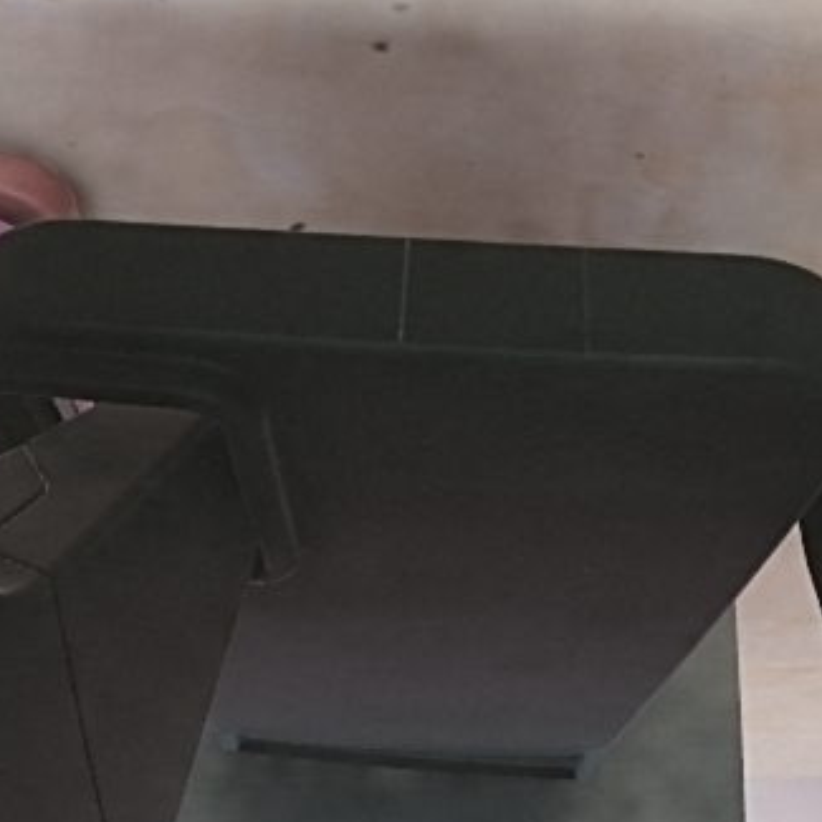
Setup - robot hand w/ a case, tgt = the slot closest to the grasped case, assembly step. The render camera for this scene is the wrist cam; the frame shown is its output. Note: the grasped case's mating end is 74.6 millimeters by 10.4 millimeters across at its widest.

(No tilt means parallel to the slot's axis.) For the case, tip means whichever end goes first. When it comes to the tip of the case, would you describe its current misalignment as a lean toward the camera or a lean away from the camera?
Away

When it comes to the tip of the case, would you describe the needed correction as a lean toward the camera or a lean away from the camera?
Toward

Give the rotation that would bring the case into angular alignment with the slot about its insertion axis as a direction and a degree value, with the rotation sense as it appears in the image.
clockwise 2 deg

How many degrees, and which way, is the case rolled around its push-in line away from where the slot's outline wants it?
2° counterclockwise.
